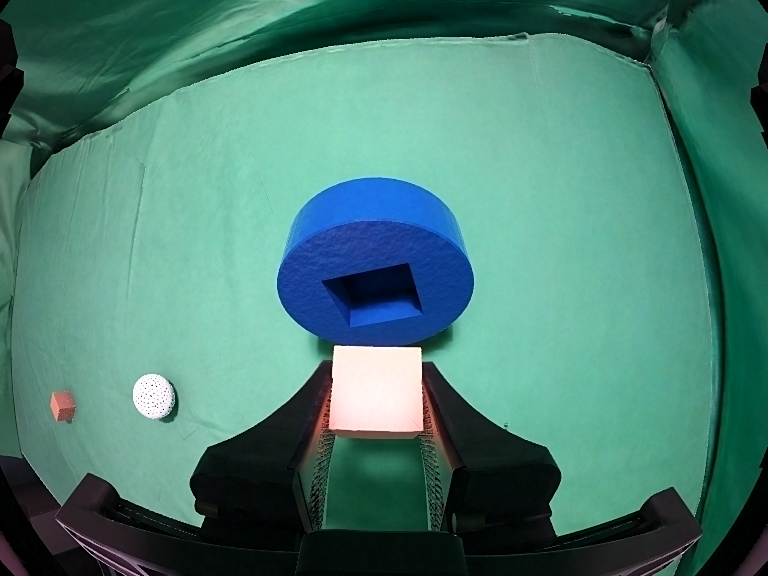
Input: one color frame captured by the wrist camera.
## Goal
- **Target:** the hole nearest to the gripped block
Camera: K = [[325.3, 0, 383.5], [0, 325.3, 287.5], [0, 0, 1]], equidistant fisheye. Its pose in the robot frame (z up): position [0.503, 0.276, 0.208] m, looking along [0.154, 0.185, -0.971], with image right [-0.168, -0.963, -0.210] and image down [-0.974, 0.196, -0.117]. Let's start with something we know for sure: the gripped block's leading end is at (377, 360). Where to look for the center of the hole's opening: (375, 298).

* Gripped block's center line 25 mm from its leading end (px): (376, 423)
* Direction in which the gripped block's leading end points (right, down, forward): [0.01, -0.85, 0.52]
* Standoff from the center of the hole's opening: 28.2 mm
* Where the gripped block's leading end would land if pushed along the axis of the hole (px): (376, 303)
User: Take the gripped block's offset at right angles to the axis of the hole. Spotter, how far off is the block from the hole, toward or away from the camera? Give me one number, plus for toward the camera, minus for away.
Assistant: -3.3 mm
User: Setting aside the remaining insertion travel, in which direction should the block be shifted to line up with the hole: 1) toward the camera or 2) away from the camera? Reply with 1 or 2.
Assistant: 1
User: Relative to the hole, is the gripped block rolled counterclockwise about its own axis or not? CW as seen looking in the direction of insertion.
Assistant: No
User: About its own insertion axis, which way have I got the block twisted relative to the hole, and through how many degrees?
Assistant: Clockwise, through 16.3 degrees.
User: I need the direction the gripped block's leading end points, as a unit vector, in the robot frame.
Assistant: [0.91, -0.08, -0.41]
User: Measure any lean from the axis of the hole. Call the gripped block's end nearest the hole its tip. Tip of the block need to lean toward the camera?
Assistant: No
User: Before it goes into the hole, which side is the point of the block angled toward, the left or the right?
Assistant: It's angled toward the right.
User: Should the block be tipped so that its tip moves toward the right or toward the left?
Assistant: Its tip should move toward the left.
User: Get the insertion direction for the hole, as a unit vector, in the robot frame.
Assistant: [0.84, 0.00, -0.54]
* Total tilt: 9.6 degrees
